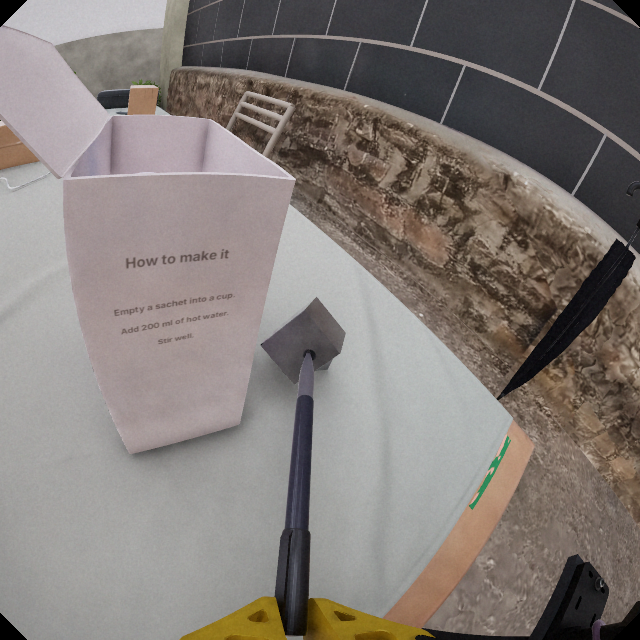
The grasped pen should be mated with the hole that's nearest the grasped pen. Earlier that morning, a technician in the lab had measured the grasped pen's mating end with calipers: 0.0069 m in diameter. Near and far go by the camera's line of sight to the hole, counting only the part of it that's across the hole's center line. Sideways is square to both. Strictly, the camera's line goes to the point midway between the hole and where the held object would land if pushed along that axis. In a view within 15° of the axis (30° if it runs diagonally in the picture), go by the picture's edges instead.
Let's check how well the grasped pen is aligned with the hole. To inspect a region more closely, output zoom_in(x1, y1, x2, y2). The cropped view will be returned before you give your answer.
zoom_in(250, 290, 350, 390)
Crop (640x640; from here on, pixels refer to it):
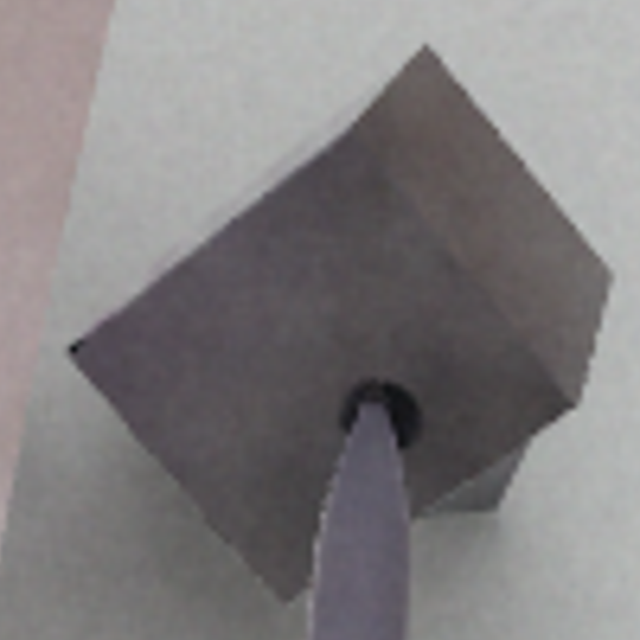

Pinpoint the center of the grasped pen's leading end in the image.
(376, 383)

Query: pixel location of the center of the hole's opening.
(379, 419)

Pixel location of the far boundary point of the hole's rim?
(362, 451)

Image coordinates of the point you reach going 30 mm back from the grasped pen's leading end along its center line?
(358, 606)

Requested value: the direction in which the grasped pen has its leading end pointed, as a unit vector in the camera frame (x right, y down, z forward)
[0.02, -0.53, 0.85]

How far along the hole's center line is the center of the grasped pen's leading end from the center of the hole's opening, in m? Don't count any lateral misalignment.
0.0030 m

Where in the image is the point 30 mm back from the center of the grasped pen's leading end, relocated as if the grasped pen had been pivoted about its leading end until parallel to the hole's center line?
(302, 517)

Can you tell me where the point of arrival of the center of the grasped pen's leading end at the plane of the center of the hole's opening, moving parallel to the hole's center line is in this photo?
(382, 372)

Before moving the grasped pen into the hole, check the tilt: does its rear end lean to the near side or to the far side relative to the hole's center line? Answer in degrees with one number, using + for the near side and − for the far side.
-11

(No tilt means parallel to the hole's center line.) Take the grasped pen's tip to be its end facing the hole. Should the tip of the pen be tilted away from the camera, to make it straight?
Yes

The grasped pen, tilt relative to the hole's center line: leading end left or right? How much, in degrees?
left, 14 degrees

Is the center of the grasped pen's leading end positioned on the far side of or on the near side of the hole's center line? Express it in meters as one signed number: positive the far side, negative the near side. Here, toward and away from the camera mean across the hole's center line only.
-0.0046

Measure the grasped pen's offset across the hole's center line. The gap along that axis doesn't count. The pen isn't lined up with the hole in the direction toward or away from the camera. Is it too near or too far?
Too near
